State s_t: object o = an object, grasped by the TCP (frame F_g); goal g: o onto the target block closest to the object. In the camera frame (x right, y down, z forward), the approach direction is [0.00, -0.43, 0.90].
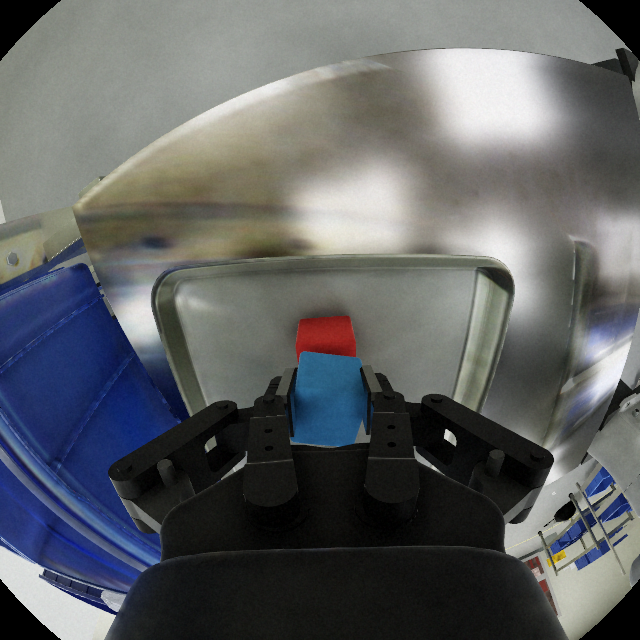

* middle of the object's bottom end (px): (326, 380)
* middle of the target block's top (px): (327, 370)
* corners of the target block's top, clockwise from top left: (295, 345), (355, 340), (356, 392), (302, 395)
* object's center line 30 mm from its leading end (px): (327, 415)
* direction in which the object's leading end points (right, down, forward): [0.01, -0.41, 0.91]
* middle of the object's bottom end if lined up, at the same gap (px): (328, 380)
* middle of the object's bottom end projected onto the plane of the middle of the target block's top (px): (326, 370)

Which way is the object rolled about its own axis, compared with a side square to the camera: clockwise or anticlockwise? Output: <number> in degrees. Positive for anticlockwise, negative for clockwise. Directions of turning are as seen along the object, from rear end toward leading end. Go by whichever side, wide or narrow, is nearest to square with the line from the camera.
-9

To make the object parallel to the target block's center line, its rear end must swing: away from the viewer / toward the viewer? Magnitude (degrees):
away, 1°

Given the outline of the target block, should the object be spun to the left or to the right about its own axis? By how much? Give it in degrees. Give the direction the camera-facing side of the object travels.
left, 12°

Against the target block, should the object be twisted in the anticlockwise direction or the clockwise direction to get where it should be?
anticlockwise

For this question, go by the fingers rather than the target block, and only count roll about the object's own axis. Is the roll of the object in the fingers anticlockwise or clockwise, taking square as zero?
clockwise
